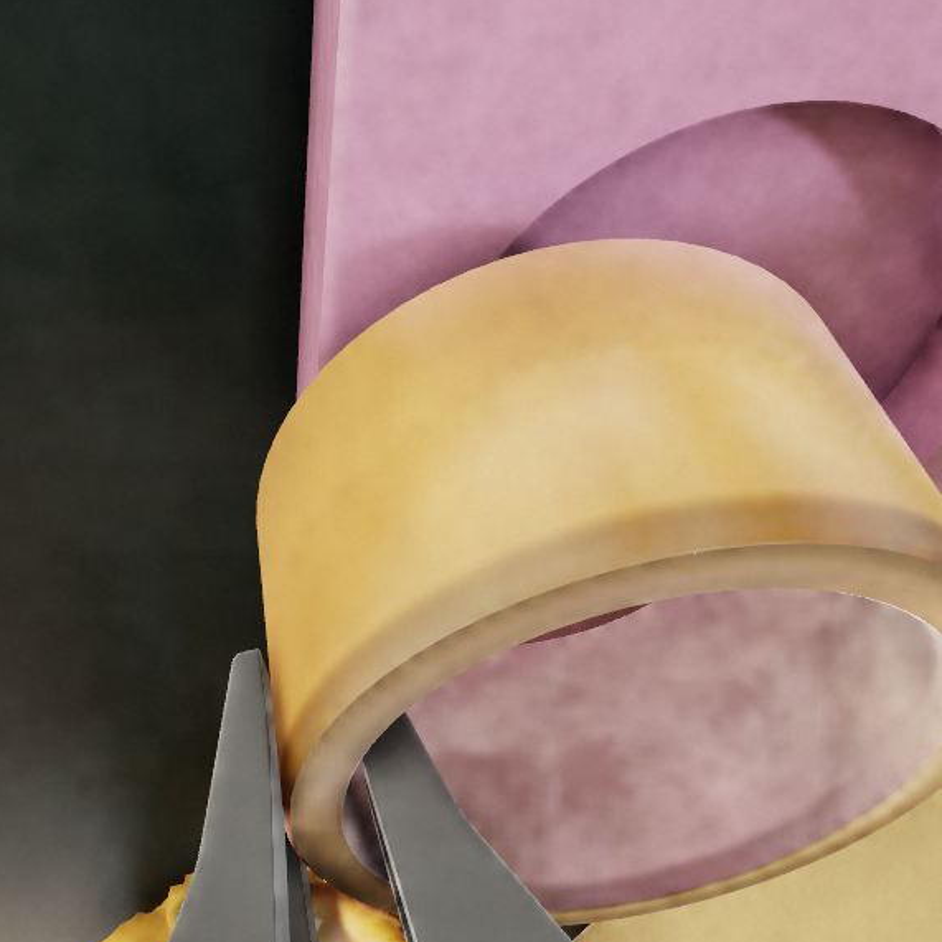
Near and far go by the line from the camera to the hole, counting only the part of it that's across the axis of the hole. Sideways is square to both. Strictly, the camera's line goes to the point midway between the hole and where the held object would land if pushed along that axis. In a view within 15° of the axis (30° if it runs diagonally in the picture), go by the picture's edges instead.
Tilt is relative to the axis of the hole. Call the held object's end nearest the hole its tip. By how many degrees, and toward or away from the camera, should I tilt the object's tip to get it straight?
3 degrees, away from the camera.
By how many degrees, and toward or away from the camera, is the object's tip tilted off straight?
3 degrees, toward the camera.
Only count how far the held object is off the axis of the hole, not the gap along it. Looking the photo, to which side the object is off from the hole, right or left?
Left
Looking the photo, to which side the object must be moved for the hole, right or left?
Right
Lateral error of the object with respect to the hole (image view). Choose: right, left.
Left
